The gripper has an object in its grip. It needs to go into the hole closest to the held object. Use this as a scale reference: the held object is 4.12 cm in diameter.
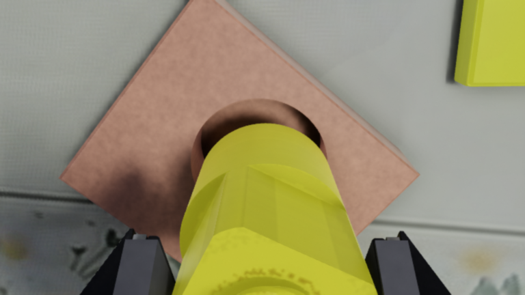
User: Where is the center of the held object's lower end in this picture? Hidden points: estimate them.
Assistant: (265, 186)
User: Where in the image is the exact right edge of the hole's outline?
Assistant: (327, 168)
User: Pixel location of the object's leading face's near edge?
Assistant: (269, 122)
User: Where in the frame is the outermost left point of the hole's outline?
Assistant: (190, 161)
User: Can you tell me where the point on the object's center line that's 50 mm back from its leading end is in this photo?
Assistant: (266, 283)
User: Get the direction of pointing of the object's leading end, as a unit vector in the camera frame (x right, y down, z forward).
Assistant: [0.00, -0.32, 0.95]
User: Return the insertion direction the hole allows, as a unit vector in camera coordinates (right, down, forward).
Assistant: [0.02, -0.32, 0.95]
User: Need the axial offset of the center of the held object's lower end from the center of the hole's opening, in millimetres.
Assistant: 3 mm
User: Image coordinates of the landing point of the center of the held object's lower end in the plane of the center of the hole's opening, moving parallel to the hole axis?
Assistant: (265, 183)
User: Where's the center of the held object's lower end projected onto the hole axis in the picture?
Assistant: (258, 168)
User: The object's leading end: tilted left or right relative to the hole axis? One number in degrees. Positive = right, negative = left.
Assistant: -1
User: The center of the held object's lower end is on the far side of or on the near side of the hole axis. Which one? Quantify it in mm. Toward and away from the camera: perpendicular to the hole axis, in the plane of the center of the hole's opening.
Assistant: far side, 6 mm
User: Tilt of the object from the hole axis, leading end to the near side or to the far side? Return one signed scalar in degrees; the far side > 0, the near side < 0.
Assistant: 0
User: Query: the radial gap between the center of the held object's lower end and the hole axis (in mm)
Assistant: 6 mm
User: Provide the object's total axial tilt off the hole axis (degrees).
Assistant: 1 deg
